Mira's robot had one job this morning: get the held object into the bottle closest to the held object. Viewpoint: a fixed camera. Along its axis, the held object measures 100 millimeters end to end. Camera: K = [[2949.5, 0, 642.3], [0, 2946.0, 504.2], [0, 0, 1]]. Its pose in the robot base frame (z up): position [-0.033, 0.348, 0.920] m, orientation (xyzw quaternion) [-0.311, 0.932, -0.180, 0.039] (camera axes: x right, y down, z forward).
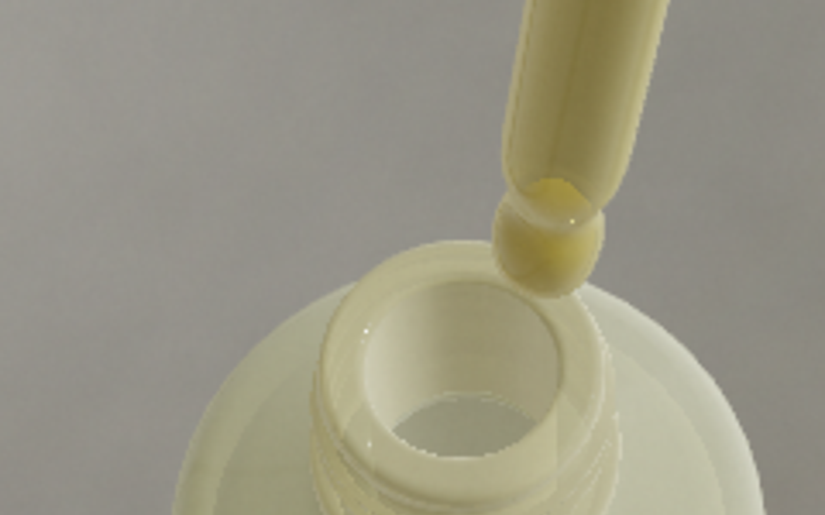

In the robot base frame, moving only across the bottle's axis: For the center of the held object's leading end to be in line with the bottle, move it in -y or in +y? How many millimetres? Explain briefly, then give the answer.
Move right ≈ -4.5 mm, along [-0.79, -0.62, 0.00]
Move away from the camera ≈ -1.9 mm, along [0.62, -0.79, 0.00]
y: -4.5 × -0.62 + -1.9 × -0.79 = 4.3 mm
Answer: +y, 4.3 mm

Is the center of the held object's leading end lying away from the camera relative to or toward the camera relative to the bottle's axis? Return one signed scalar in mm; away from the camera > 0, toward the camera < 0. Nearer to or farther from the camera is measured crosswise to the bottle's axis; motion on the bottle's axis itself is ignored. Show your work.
Lower end at (540, 268), bottle at (461, 365)
Gap along the axis ≈ 8.9 mm
Pushed straight in, it lands at (539, 334)
Its miss has a component of 29.9 px away from the camera
Scale that way ≈ 15.65 px/mm
Offset = 29.9 / 15.65 = 1.9 mm
Answer: 1.9

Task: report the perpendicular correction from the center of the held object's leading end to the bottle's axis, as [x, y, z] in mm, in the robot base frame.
[2.4, 4.3, 0.0]

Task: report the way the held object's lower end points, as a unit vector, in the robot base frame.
[0.02, 0.15, -0.99]

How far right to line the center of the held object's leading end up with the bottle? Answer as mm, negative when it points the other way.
-4.5

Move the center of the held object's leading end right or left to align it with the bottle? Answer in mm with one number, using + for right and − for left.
-4.5

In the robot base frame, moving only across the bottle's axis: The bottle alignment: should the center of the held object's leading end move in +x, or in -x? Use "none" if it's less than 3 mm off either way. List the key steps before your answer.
Move right ≈ -4.5 mm, along [-0.79, -0.62, 0.00]
Move away from the camera ≈ -1.9 mm, along [0.62, -0.79, 0.00]
x: -4.5 × -0.79 + -1.9 × 0.62 = 2.4 mm
Answer: none

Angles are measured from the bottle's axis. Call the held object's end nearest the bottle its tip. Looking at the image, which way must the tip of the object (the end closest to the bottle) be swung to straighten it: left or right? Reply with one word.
right

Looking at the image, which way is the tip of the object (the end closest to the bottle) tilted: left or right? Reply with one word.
left

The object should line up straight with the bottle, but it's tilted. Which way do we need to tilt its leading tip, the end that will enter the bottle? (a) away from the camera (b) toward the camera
a

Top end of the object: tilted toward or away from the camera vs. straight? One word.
away

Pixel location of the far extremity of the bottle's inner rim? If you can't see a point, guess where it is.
(460, 277)

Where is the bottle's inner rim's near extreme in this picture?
(462, 455)

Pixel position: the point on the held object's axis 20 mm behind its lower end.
(584, 56)

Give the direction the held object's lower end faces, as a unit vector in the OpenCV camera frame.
[-0.14, 0.46, 0.88]

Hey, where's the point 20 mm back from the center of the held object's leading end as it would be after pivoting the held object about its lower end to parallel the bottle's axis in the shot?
(543, 92)
